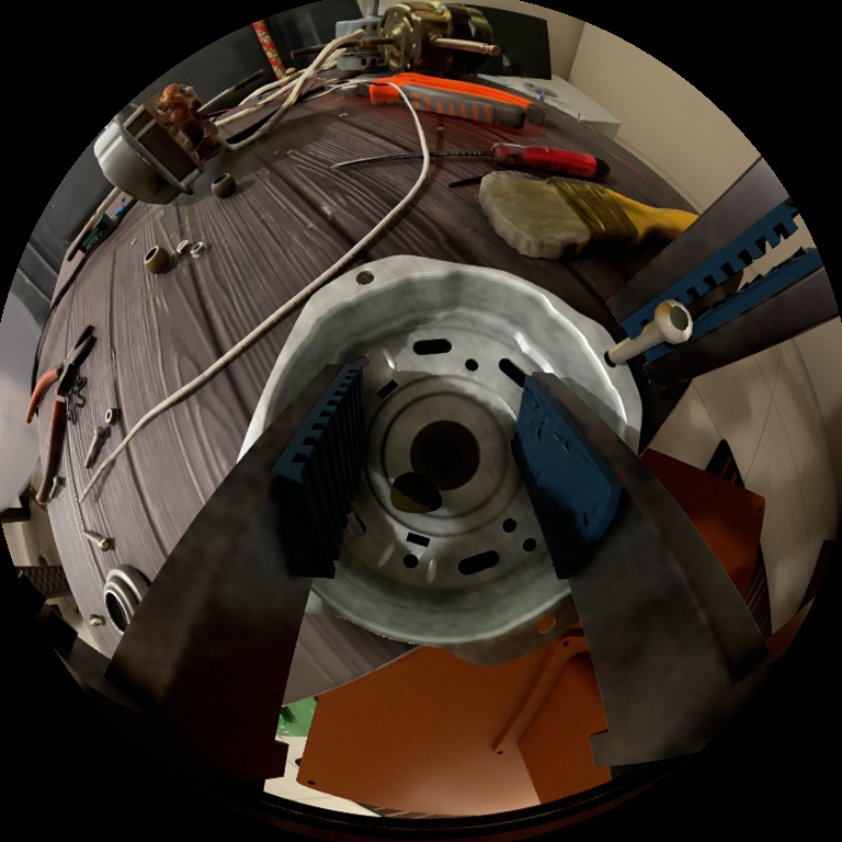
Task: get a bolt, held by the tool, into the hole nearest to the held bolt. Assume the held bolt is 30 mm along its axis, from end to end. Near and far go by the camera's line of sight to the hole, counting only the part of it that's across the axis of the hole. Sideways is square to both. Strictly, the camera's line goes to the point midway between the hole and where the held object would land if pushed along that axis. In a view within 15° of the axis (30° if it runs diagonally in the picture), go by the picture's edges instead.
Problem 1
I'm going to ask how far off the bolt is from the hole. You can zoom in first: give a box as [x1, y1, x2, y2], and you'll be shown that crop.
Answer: [580, 260, 700, 380]
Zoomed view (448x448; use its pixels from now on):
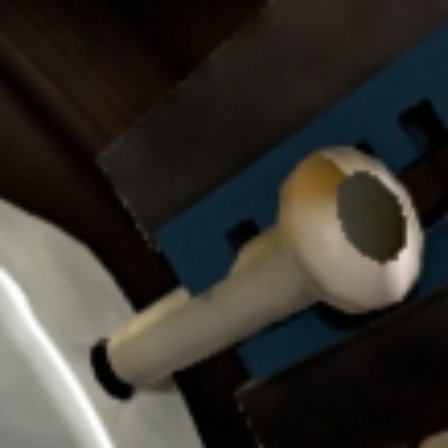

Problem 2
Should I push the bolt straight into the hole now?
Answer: No. Swing the bolt's tail end 2° up in the image and 18° away from the camera, pivoting on its leading end. Then slide it straight in.

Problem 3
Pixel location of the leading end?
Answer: (131, 357)

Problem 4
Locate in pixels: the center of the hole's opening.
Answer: (117, 369)

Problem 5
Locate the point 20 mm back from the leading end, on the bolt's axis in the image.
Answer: (269, 277)

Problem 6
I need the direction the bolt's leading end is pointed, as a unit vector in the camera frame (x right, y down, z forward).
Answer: [0.25, 0.00, 0.97]

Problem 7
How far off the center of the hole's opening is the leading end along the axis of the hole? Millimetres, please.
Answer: 1.9 mm

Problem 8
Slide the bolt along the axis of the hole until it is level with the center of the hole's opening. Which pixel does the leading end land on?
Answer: (116, 367)

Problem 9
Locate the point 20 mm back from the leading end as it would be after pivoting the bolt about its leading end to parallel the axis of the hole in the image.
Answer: (321, 218)

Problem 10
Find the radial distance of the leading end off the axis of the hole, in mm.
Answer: 0.1 mm
